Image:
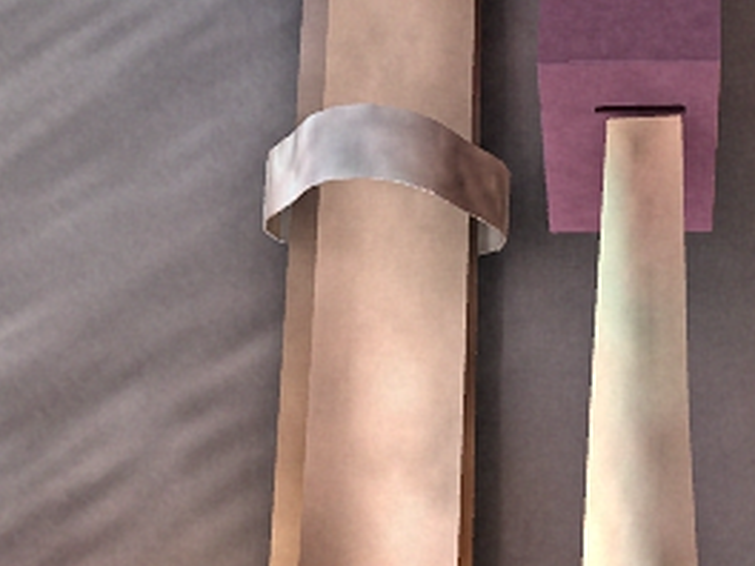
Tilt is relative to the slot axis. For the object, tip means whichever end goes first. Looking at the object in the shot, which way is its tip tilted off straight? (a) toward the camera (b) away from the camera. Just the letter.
a
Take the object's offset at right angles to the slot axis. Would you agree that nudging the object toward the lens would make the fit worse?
No
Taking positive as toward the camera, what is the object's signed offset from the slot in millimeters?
-1.5 mm
